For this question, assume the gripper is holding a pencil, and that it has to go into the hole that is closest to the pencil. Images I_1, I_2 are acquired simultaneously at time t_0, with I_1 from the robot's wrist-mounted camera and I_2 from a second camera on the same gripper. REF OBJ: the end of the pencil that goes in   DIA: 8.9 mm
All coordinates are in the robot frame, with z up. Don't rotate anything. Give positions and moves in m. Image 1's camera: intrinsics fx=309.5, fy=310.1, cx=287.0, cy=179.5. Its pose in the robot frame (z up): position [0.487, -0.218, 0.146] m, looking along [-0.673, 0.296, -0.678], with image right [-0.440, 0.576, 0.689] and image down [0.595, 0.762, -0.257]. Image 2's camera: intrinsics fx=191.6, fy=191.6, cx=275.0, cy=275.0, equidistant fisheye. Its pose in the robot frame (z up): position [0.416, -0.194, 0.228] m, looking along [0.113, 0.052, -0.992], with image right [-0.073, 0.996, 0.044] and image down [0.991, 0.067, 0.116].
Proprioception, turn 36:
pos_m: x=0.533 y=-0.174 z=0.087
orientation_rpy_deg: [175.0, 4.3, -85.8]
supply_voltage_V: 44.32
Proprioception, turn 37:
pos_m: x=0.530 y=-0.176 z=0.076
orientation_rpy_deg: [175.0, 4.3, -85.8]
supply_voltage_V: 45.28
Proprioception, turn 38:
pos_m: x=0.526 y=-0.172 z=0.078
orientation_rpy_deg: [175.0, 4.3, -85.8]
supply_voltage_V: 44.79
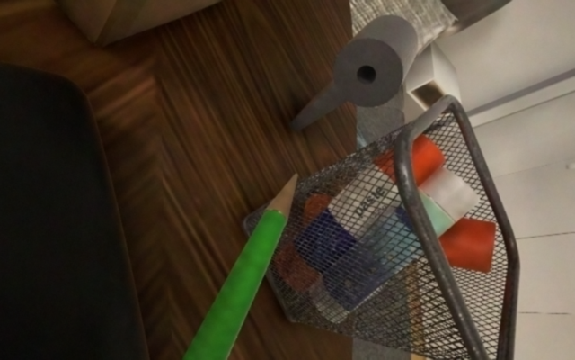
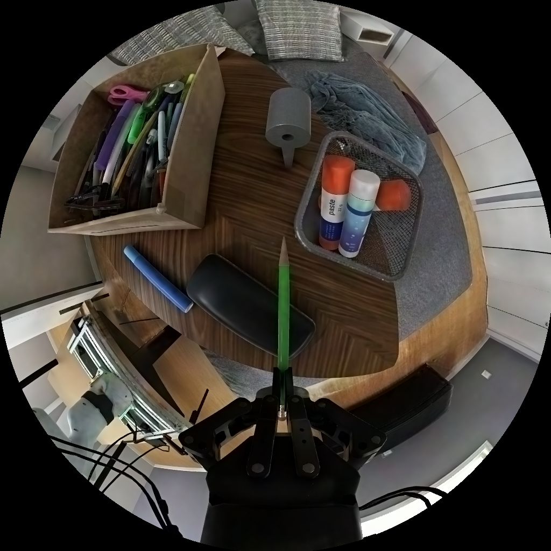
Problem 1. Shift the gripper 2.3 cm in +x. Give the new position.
x=0.549 y=-0.172 z=0.078
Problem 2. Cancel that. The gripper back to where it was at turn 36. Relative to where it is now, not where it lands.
x=0.007 y=-0.002 z=0.009
